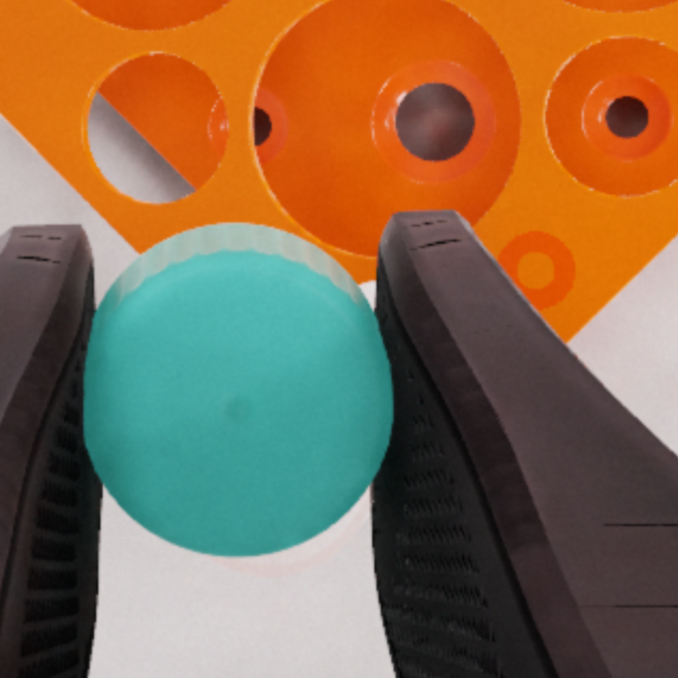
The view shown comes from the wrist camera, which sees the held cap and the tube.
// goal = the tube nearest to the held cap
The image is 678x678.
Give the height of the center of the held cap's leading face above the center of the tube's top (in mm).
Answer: 6.1 mm
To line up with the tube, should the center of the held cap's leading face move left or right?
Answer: Right
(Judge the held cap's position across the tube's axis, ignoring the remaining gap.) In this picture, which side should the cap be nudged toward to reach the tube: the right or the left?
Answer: It should be nudged toward the right.
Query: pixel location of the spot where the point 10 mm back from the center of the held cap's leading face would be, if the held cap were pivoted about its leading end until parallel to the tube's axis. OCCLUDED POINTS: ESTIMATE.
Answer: (198, 395)
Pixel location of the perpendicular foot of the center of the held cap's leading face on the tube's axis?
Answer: (245, 481)
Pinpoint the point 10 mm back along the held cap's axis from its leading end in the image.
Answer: (237, 406)
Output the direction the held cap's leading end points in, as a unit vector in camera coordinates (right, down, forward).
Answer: [-0.02, -0.11, 0.99]
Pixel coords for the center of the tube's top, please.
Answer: (263, 463)
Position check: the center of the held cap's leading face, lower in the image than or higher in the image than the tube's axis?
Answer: Higher
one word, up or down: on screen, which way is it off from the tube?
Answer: up
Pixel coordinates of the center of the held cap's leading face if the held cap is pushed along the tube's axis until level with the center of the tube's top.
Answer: (253, 360)
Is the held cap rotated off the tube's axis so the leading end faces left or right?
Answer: Left
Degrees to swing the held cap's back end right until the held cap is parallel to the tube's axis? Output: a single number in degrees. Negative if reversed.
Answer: -14
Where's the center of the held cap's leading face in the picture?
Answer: (234, 372)
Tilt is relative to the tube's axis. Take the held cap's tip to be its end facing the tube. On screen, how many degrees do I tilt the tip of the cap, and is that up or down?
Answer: 4°, down
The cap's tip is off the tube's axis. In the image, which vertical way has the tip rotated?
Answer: Up
